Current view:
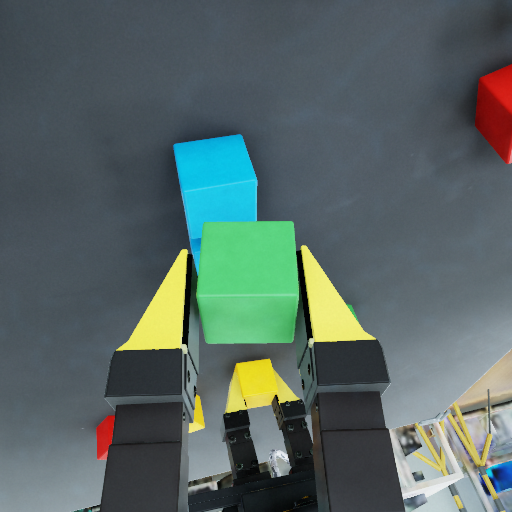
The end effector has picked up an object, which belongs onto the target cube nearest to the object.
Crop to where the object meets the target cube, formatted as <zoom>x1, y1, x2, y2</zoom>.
<zoom>140, 50, 450, 360</zoom>
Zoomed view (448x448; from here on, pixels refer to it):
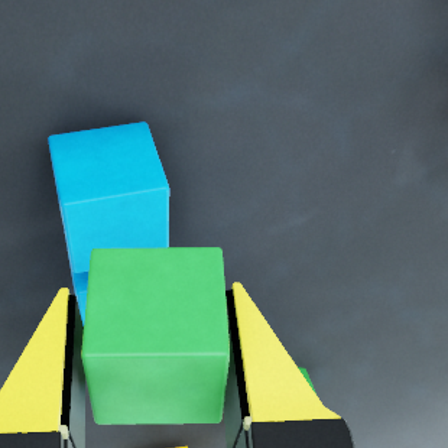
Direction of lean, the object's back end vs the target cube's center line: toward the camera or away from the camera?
Toward
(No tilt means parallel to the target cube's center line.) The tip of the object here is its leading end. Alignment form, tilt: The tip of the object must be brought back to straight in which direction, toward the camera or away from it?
The tip must be brought back 3° toward the camera.
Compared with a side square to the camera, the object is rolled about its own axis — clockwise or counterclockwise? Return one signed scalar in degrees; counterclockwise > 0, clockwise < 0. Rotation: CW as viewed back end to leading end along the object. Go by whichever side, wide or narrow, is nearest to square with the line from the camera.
1
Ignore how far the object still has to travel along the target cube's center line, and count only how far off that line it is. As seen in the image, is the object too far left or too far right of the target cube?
Too far right
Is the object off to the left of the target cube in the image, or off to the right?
It's off to the right.
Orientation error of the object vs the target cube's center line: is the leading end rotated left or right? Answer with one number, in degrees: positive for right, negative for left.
13
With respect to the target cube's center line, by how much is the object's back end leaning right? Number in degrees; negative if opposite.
-13
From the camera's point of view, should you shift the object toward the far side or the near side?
The far side
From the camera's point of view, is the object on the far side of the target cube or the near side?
The near side
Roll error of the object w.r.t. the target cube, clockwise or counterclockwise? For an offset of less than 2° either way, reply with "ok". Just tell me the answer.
ok
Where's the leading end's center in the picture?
(157, 286)
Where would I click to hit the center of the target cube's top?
(119, 233)
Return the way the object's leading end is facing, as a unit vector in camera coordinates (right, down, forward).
[-0.01, -0.79, 0.61]
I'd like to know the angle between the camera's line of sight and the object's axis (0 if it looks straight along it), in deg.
51
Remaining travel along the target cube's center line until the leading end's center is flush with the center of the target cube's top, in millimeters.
32 mm
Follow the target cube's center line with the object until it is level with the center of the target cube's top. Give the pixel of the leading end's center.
(131, 196)
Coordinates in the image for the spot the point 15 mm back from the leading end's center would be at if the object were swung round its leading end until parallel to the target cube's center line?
(172, 336)
